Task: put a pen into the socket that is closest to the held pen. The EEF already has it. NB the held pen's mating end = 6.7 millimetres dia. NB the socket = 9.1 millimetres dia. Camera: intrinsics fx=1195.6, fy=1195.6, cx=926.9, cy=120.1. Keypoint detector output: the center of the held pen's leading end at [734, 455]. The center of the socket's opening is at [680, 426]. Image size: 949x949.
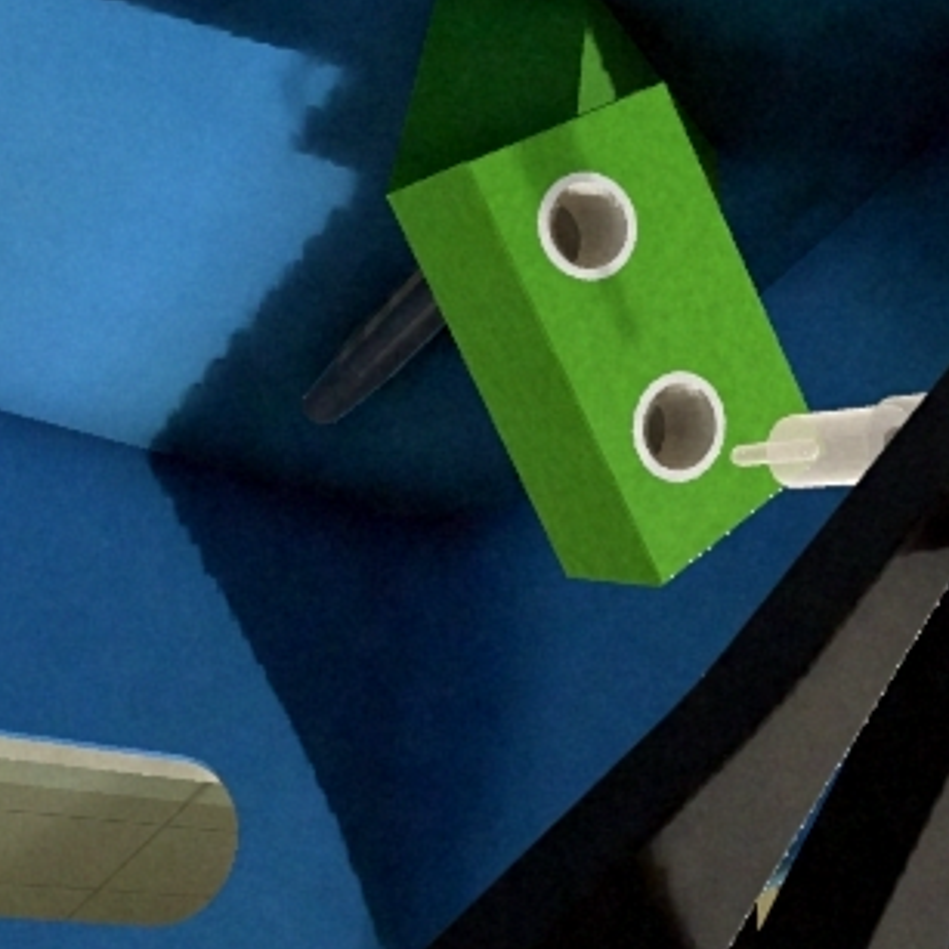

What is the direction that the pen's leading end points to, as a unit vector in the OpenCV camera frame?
[-0.75, 0.23, 0.62]
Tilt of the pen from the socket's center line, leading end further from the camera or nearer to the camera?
Nearer
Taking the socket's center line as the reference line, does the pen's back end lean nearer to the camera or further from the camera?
Further
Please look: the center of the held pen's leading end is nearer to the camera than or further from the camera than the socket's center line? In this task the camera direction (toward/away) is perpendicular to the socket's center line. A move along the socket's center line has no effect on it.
Further
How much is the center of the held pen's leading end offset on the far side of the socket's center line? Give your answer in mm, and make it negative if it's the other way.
+1.5
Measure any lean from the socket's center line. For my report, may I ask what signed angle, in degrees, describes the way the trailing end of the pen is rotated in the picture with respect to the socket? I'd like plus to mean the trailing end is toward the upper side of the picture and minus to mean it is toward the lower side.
+2°
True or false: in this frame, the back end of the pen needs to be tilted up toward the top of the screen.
False
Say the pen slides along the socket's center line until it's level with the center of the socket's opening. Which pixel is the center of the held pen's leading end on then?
[692, 457]
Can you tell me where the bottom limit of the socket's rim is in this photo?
[680, 471]
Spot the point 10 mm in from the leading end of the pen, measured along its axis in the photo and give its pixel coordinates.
[801, 450]
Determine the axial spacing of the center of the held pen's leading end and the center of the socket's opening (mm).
7.6
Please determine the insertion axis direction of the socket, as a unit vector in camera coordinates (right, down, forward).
[-0.70, 0.21, 0.68]
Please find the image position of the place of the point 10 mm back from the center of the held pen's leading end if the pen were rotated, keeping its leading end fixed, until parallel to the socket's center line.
[795, 453]
